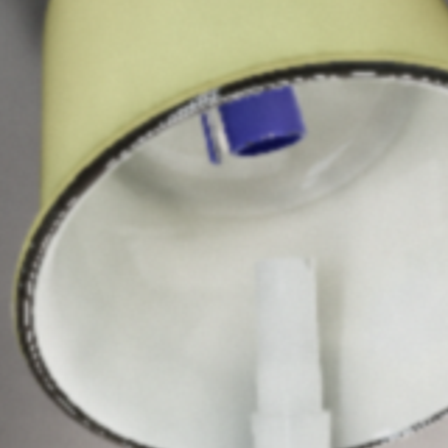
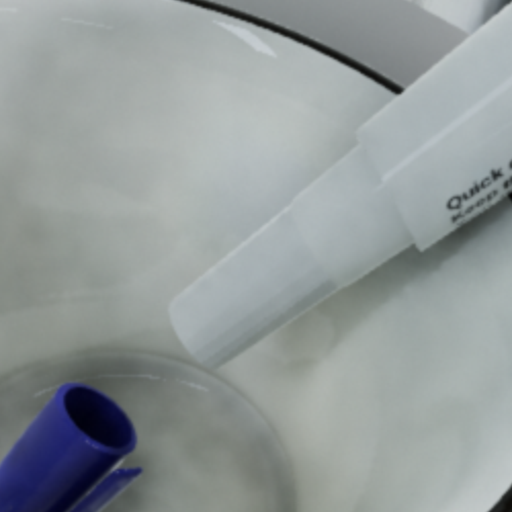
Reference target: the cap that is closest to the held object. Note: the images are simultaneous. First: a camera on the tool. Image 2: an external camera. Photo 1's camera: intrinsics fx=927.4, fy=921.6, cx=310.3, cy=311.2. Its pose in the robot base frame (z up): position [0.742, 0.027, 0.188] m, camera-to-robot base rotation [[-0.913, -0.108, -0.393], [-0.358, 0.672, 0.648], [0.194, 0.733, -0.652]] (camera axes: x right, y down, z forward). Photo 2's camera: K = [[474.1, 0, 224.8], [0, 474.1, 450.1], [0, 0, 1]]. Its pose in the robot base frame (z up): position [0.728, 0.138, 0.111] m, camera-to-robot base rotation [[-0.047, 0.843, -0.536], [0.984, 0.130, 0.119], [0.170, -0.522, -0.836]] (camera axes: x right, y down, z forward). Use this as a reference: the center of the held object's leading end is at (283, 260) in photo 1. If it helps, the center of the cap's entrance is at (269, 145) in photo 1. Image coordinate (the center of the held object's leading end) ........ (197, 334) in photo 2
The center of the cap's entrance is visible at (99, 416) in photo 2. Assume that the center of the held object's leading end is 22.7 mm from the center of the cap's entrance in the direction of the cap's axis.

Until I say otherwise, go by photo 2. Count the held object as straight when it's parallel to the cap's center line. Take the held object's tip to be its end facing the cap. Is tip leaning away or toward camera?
away
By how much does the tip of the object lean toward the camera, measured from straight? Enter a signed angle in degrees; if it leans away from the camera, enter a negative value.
-8°
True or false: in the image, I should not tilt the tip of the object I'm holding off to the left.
True
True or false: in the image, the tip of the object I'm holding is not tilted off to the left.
False
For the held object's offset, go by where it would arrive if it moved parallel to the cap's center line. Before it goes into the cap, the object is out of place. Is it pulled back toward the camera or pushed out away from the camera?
Pulled back
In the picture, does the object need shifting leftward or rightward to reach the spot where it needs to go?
It needs shifting leftward.
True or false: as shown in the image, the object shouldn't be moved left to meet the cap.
False
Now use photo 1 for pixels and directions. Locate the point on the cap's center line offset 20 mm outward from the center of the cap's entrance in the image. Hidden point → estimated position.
(295, 242)
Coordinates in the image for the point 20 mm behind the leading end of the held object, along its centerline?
(288, 361)
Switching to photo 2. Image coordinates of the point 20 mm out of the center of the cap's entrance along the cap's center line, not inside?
(175, 332)
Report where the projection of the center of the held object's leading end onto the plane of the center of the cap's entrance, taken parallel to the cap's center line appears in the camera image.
(107, 431)
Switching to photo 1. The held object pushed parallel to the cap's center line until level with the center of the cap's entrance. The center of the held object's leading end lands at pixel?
(253, 149)
